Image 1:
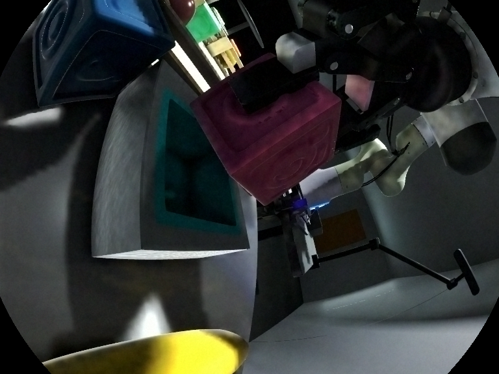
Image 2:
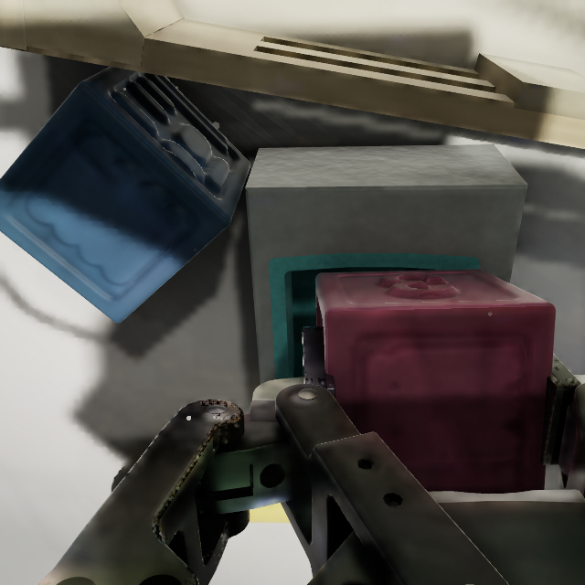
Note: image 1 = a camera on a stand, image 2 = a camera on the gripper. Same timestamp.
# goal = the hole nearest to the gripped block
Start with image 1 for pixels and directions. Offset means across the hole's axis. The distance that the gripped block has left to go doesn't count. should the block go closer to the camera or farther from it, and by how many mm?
closer to the camera, 9.2 mm
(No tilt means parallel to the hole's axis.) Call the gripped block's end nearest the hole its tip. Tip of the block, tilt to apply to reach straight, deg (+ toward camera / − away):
-14°
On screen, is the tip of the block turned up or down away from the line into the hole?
down
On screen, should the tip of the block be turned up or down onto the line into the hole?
up
